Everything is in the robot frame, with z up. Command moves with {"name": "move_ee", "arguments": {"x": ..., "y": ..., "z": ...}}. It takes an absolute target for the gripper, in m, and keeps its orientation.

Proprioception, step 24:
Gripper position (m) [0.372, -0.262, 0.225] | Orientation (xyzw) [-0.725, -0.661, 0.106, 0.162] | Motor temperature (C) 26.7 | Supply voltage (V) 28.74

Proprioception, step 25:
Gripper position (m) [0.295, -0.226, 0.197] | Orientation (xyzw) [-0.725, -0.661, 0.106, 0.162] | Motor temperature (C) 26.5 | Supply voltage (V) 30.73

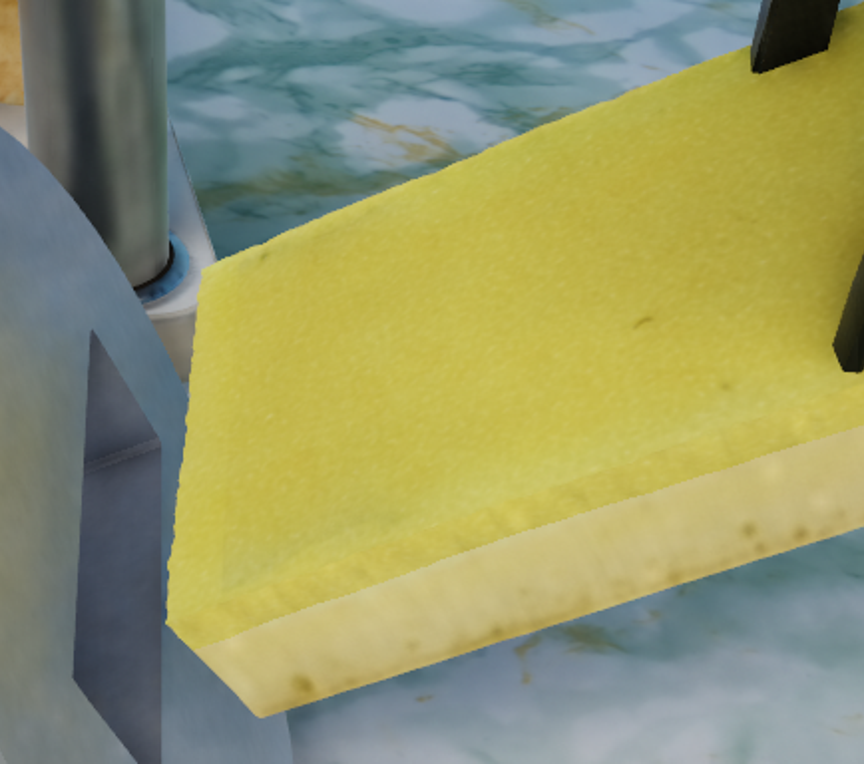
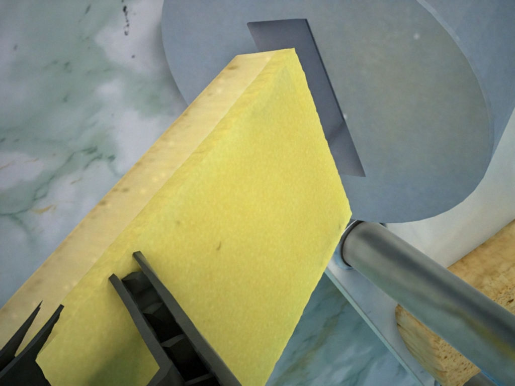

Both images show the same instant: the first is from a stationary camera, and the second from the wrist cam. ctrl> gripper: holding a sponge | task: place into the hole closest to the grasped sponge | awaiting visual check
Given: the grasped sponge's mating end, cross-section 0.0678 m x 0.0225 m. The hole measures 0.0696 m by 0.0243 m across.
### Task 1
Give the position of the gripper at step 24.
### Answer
[0.372, -0.262, 0.225]
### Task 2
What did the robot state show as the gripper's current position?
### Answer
[0.295, -0.226, 0.197]
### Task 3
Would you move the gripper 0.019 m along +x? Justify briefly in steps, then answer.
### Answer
Now at [0.295, -0.226, 0.197]
Move by [0.019, 0.000, 0.000]
x: 0.295 + 0.019 = 0.314
y: -0.226 + 0.000 = -0.226
z: 0.197 + 0.000 = 0.197
=> {"name": "move_ee", "arguments": {"x": 0.314, "y": -0.226, "z": 0.197}}
